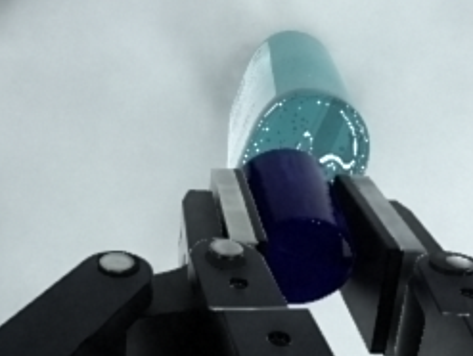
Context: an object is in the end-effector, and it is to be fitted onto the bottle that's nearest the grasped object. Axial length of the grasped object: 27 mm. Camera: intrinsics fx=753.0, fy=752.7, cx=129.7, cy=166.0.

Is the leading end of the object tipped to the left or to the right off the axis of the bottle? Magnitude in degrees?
3° left

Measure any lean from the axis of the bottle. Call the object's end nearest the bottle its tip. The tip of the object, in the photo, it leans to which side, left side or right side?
left

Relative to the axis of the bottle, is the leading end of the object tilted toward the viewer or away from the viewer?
Toward

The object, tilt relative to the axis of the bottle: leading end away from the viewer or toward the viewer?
Toward

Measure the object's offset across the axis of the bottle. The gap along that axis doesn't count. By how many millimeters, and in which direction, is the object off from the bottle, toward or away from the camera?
7.0 mm toward the camera

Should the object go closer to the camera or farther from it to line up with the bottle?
Farther
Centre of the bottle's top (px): [296, 188]
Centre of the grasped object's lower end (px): [281, 187]
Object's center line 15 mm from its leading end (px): [289, 228]
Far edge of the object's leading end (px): [286, 225]
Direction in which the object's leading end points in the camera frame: [0.04, -0.55, 0.83]
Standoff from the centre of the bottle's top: 15.5 mm
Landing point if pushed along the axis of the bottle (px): [278, 164]
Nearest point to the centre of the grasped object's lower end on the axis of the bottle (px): [300, 213]
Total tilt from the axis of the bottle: 14°
